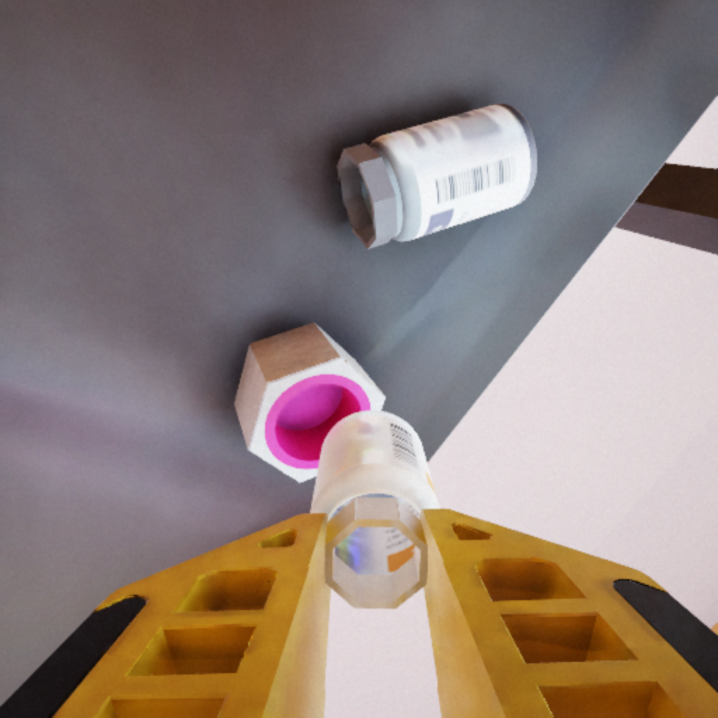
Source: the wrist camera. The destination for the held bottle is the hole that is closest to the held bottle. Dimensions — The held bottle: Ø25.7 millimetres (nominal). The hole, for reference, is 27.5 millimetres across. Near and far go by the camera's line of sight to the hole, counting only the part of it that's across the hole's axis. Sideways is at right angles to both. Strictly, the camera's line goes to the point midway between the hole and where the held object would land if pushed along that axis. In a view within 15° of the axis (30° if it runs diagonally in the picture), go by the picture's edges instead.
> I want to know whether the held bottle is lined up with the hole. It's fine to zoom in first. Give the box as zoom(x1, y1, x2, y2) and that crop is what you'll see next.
zoom(180, 190, 610, 620)
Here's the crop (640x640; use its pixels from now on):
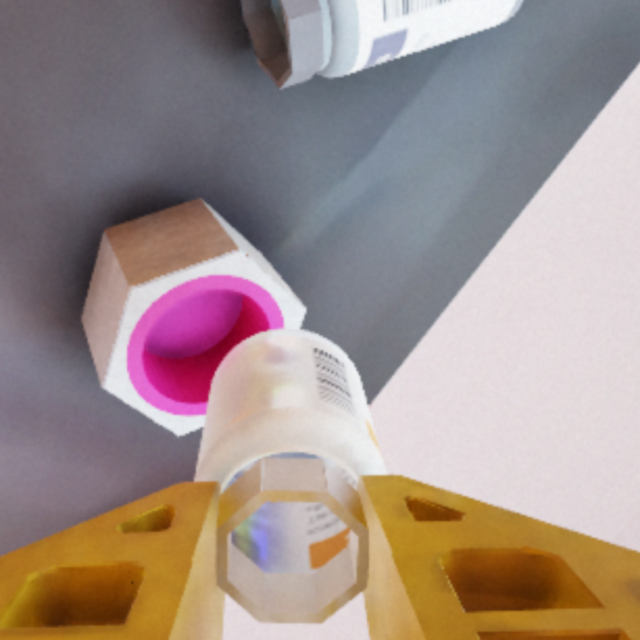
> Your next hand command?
Swing the held bottle's tail end 14° right and 20° farther from the camera, pivoting on its leading end. Shift the held bottle 7.7 mm left and 5.9 mm farther from the camera. Then slide it straight in.
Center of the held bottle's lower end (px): (286, 397)
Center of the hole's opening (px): (208, 348)
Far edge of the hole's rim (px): (235, 391)
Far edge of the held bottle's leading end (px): (315, 459)
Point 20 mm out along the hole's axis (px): (240, 405)
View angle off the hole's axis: 37°
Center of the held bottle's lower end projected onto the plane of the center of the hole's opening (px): (229, 308)
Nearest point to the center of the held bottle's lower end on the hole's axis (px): (260, 443)
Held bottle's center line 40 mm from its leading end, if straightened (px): (407, 585)
